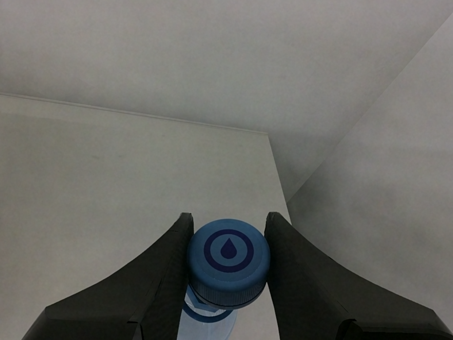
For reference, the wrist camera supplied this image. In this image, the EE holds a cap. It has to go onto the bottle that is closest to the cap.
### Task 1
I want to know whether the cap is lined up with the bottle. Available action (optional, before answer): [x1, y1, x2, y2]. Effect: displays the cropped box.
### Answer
[130, 170, 300, 340]
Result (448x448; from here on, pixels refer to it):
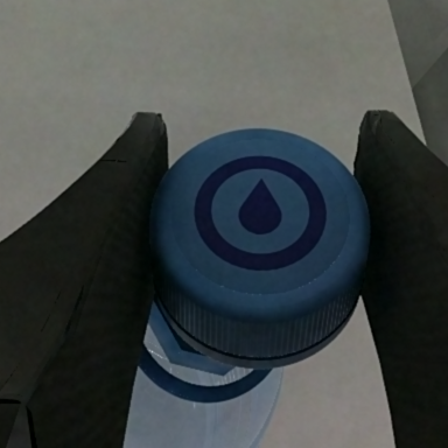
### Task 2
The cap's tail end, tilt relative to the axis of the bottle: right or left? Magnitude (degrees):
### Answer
14° left
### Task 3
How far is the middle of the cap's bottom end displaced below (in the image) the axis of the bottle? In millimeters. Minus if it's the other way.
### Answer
3
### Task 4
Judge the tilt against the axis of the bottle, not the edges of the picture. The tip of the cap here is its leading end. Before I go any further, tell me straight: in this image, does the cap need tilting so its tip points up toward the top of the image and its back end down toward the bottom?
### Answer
Yes
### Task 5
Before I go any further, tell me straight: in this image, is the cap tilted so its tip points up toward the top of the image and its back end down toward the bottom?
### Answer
No
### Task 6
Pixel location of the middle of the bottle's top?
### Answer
[222, 284]
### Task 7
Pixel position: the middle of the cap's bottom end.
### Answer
[257, 260]
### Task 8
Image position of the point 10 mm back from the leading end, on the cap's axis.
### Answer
[259, 222]
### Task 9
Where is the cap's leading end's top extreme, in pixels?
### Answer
[256, 174]
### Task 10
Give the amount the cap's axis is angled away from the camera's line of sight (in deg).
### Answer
30
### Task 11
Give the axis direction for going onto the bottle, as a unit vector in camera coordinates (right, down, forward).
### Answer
[-0.28, 0.61, 0.74]
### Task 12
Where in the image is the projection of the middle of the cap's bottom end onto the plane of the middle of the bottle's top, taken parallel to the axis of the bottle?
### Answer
[220, 304]
